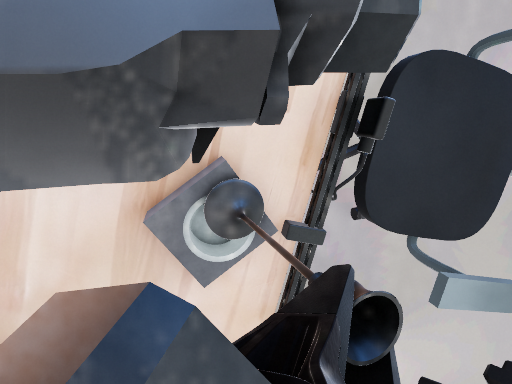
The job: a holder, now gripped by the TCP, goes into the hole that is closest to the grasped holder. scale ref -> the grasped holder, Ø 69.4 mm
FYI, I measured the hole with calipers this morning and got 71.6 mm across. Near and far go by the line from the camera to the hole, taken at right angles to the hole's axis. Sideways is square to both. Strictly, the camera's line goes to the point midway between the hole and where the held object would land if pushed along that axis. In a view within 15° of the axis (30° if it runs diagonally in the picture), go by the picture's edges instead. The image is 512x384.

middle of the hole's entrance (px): (220,228)
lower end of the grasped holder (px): (234,209)
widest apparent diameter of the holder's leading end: 61 px
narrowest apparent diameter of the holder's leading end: 57 px
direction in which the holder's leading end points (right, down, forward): [-0.31, -0.16, 0.94]
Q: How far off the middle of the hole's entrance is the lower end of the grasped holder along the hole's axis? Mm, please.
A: Hard to tell from this far: roughly 2 to 38 mm. A closer look would help.
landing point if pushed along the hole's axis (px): (233,207)
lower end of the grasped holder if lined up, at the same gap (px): (221,230)
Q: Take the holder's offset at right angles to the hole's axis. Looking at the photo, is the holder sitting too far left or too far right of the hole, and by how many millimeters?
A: Too far right, 23.2 mm
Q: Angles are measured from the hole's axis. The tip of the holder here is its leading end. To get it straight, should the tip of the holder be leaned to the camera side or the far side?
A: Lean it 2° to the camera side.
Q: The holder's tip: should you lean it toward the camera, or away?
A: toward
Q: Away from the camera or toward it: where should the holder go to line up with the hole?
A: Away from it
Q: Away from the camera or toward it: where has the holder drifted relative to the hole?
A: Toward it
